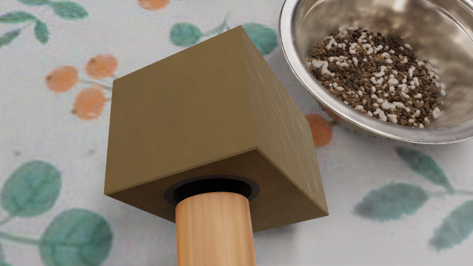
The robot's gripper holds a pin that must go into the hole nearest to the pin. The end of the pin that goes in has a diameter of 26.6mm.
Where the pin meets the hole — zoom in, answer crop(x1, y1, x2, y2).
crop(160, 106, 320, 266)
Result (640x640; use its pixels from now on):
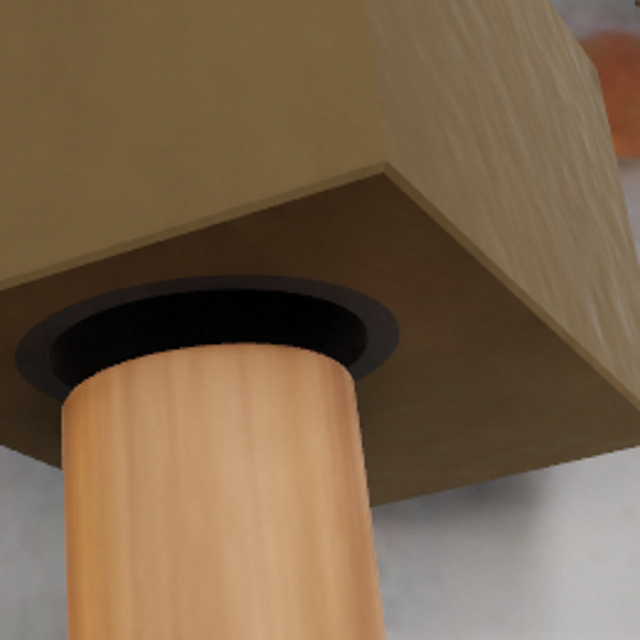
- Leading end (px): (208, 390)
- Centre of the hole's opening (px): (209, 354)
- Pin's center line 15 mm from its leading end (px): (222, 558)
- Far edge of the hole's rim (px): (213, 408)
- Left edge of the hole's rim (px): (47, 366)
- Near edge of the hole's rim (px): (205, 289)
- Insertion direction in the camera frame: [-0.09, -0.86, 0.50]
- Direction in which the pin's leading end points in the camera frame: [-0.11, -0.88, 0.46]
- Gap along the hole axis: 3.4 mm
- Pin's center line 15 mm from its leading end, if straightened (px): (218, 557)
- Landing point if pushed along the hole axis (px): (206, 355)
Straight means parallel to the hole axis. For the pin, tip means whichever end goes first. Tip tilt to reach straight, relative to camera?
2° away from the camera.
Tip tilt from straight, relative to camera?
2° toward the camera.
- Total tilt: 2°
